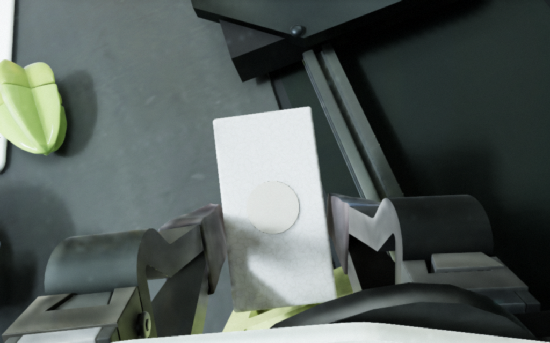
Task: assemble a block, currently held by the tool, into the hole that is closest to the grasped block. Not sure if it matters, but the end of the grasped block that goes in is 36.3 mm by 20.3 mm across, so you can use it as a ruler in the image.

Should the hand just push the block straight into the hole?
Not yet. Swing the block's tail end 15° to the left and 3° nearer to the camera, pivoting on its leading end. Move the block 2 mm to the left and 2 mm nearer to the camera. Then slide it straight in.
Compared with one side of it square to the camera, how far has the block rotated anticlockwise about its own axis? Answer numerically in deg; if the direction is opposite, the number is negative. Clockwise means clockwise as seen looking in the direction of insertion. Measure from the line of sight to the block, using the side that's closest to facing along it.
-3
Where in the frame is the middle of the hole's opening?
[288, 321]
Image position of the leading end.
[286, 302]
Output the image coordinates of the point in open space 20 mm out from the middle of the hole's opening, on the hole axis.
[267, 269]
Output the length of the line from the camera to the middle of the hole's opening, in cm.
16.7 cm
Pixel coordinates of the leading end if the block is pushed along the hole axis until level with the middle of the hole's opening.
[292, 317]
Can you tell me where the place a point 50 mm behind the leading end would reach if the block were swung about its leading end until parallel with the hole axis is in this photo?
[236, 176]
